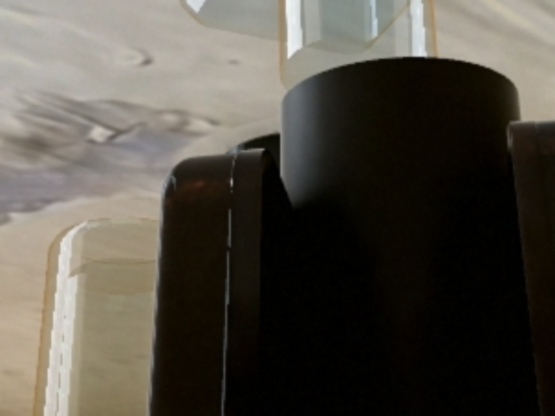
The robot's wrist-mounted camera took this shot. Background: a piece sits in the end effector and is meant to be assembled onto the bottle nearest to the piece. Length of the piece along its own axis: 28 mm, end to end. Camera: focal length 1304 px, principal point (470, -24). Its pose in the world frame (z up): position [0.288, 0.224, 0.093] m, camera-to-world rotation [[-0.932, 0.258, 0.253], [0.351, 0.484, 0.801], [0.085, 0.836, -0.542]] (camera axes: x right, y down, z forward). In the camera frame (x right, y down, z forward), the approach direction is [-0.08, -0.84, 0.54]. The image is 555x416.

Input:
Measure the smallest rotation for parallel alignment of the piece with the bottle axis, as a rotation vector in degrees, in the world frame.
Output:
[5, -2, 0]
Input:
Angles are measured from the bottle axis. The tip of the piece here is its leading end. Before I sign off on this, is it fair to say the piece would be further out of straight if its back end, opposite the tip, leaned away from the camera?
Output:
Yes
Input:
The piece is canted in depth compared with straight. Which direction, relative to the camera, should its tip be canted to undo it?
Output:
Away from the camera
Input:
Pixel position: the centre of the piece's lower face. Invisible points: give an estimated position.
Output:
(400, 106)
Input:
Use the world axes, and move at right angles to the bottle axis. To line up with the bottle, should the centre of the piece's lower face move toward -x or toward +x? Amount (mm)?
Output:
1.6 mm +x
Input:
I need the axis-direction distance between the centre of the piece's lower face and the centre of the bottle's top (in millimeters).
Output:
1.3
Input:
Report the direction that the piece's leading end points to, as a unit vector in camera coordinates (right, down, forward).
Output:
[-0.07, -0.88, 0.46]
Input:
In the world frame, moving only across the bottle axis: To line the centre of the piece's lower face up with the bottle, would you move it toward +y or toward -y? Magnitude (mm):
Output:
4.3 mm -y
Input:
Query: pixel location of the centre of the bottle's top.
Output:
(359, 73)
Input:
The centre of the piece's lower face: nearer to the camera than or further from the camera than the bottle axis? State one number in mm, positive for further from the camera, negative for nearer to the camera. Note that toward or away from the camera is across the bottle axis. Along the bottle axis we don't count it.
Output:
3.4
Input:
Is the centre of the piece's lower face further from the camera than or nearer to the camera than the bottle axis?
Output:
Further
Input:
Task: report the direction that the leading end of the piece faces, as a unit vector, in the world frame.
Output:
[-0.04, -0.08, -1.00]
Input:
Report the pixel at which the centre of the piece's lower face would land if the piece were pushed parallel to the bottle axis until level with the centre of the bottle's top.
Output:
(399, 91)
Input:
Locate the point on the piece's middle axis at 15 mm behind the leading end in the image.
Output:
(410, 291)
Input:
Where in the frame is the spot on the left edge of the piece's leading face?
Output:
(280, 112)
